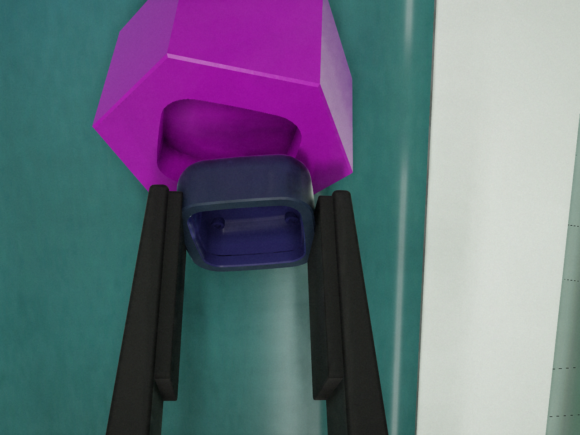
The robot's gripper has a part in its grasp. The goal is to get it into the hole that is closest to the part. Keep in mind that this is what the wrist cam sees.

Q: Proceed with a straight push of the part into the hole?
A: Not yet. Tilt the part's tail end 5 degrees left, pivoting on its leading end. Twist it 18 degrees clockwise, as seen from its tail end. Move the part 6.4 mm left and 8.4 mm to the near side. Then guide it straight in.

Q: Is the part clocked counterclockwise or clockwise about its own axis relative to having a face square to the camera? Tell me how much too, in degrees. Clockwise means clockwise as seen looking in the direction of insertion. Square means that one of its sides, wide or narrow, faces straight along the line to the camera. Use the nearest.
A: 9 degrees counterclockwise

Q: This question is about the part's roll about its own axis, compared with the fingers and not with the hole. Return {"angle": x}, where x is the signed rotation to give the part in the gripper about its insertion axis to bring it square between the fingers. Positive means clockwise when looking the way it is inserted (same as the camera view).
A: {"angle": 11}

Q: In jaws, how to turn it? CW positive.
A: +11°

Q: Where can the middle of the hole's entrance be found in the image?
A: (226, 152)

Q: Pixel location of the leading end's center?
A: (249, 185)

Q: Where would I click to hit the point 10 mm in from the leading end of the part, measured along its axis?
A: (249, 219)

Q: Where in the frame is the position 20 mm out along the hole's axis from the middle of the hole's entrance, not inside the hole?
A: (217, 223)

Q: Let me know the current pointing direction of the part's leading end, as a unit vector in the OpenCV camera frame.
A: [-0.03, -0.84, 0.54]

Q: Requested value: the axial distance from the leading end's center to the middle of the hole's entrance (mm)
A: 2.9

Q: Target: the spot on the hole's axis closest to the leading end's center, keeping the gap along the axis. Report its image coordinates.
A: (225, 161)

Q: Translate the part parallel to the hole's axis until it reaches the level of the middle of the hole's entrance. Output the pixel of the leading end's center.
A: (250, 176)

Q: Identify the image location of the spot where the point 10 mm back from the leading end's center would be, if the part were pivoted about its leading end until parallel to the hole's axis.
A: (245, 219)
